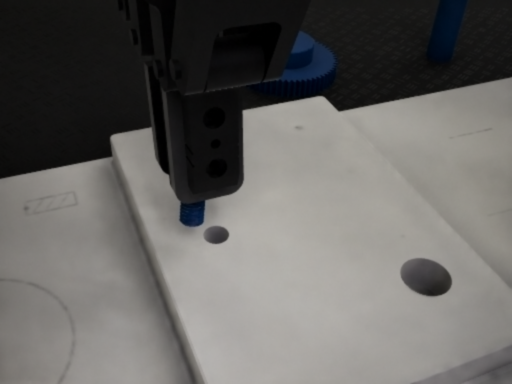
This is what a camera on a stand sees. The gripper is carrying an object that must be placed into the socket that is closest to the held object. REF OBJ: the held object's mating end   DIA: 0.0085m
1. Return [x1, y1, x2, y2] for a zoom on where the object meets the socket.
[130, 190, 250, 310]
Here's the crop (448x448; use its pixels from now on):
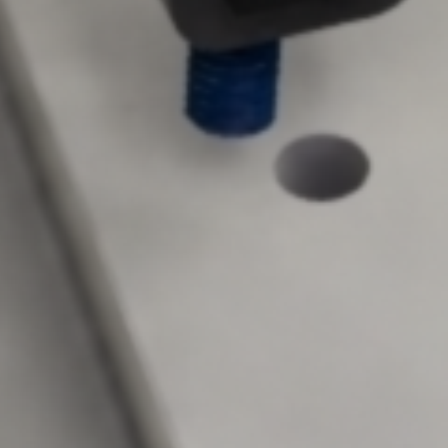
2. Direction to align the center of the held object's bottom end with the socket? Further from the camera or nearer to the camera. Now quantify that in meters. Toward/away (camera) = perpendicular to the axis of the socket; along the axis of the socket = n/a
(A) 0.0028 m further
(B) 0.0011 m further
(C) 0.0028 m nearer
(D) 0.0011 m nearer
A
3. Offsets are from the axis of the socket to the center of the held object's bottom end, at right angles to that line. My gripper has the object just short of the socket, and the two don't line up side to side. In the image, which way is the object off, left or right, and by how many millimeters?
Left, 8.3 mm
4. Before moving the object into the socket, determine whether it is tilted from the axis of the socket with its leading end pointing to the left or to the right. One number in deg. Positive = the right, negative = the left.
-4.2
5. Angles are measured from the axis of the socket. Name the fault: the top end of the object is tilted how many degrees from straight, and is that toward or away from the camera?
10.9 degrees away from the camera
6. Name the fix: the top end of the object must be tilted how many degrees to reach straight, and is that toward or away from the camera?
10.9 degrees toward the camera
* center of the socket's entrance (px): [321, 166]
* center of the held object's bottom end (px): [229, 115]
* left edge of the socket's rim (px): [273, 167]
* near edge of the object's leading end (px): [230, 139]
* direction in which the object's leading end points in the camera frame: [-0.09, 0.88, 0.47]
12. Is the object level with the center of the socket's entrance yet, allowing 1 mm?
no
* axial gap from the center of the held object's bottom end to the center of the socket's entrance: 0.0095 m
